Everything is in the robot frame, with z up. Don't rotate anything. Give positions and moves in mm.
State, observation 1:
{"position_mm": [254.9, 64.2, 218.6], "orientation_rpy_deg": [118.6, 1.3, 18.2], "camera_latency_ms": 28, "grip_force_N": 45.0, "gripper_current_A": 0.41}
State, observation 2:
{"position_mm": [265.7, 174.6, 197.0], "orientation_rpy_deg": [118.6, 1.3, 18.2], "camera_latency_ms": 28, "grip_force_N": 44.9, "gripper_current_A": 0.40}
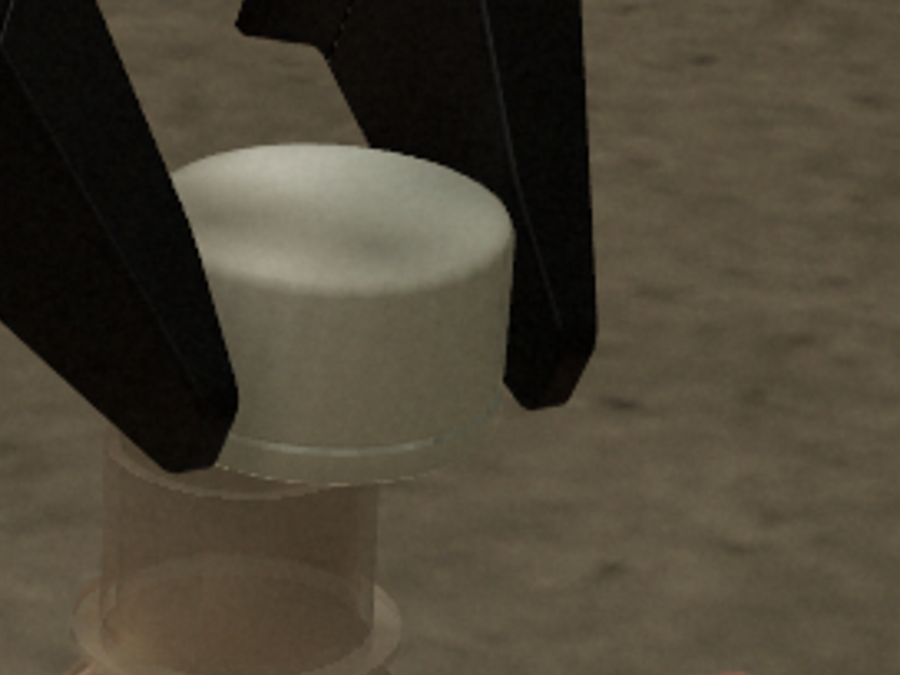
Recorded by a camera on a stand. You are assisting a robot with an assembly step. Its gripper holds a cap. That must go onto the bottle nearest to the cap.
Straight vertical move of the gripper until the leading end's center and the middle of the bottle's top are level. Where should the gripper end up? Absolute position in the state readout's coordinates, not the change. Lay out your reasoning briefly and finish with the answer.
Now at [265.7, 174.6, 197.0]
Move by [0.0, 0.0, -4.0]
x: 265.7 + 0.0 = 265.7
y: 174.6 + 0.0 = 174.6
z: 197.0 - 4.0 = 193.0
So: [265.7, 174.6, 193.0]

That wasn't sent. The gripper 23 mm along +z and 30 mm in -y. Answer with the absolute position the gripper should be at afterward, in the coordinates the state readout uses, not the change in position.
[265.7, 144.6, 220.0]
